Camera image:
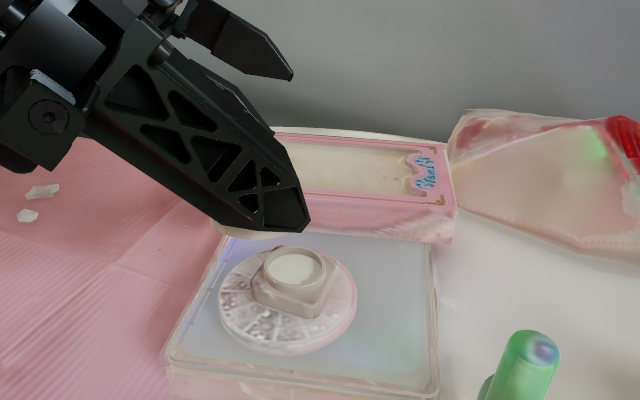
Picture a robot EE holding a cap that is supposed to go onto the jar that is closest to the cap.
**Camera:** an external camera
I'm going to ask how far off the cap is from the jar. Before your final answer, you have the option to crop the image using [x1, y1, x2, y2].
[120, 100, 390, 370]
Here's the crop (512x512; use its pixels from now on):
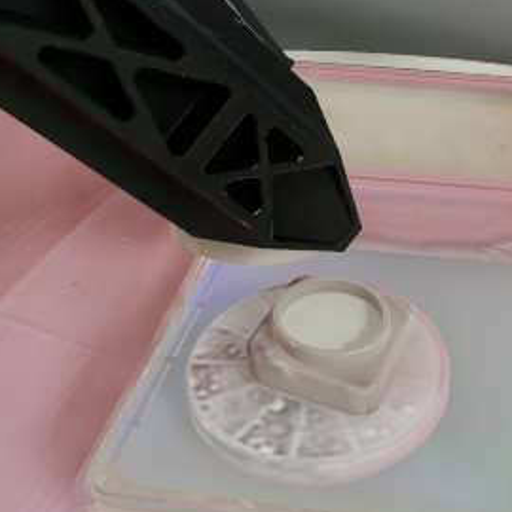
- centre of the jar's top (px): (331, 312)
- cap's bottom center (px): (253, 227)
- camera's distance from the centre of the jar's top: 19.9 cm
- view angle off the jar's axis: 48 degrees
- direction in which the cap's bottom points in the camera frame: [-0.07, 0.92, 0.38]
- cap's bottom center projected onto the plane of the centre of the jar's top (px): (261, 347)
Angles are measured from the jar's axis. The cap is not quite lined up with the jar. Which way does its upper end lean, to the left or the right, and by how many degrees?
To the right, 4°
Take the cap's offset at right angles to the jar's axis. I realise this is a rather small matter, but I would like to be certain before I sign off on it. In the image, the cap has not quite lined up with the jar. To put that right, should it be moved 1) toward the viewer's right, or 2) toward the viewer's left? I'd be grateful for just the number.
1
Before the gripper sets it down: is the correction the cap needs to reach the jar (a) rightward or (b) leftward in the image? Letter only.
a
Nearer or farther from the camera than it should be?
nearer
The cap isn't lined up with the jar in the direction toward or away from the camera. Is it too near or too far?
Too near
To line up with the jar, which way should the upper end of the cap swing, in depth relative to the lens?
Toward the lens
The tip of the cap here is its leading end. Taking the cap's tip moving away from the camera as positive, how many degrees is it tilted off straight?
-11°
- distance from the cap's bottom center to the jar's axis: 18 mm
